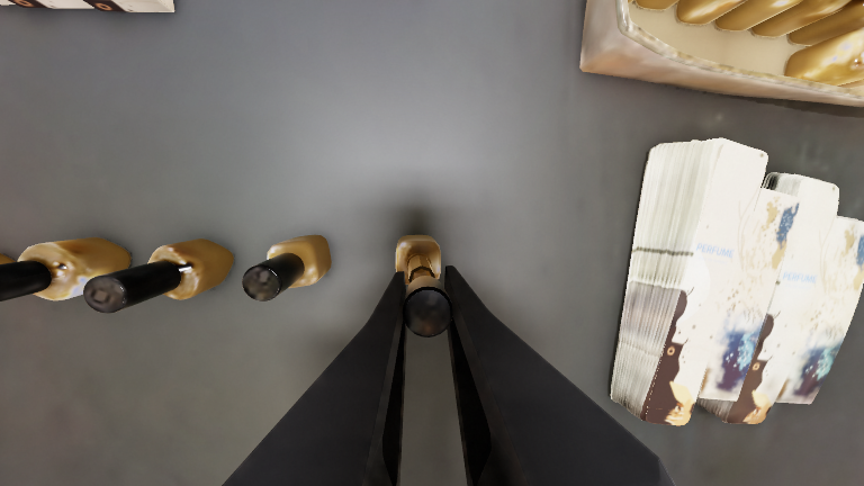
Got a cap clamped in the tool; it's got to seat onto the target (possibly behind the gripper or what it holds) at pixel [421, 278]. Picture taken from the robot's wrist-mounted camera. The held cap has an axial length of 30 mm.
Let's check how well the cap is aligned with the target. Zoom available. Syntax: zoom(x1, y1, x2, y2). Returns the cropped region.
zoom(360, 260, 480, 380)
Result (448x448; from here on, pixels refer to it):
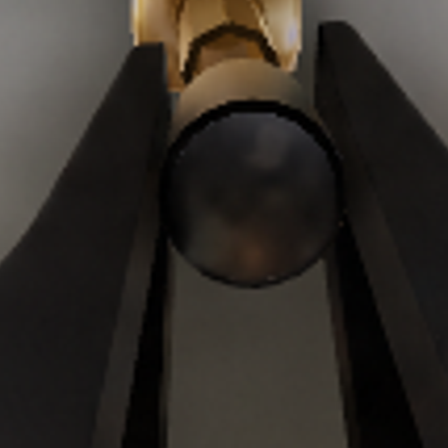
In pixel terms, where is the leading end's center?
[244, 129]
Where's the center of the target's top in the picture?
[230, 70]
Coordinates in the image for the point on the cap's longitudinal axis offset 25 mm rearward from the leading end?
[251, 183]
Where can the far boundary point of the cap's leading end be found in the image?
[259, 199]
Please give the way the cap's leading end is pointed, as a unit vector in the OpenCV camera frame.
[-0.05, -0.01, 1.00]
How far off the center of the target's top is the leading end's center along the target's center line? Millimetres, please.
11.2 mm
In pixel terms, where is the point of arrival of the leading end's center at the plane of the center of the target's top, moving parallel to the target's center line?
[237, 98]
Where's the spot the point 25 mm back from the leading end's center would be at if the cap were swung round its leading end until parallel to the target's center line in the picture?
[264, 223]
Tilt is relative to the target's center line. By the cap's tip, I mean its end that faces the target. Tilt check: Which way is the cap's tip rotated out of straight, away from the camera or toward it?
The tip is rotated 9° away from the camera.
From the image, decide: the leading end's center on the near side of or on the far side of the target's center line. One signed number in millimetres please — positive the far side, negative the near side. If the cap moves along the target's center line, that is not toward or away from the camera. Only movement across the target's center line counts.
3.7
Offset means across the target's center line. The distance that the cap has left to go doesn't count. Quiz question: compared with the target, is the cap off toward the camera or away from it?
Away from it
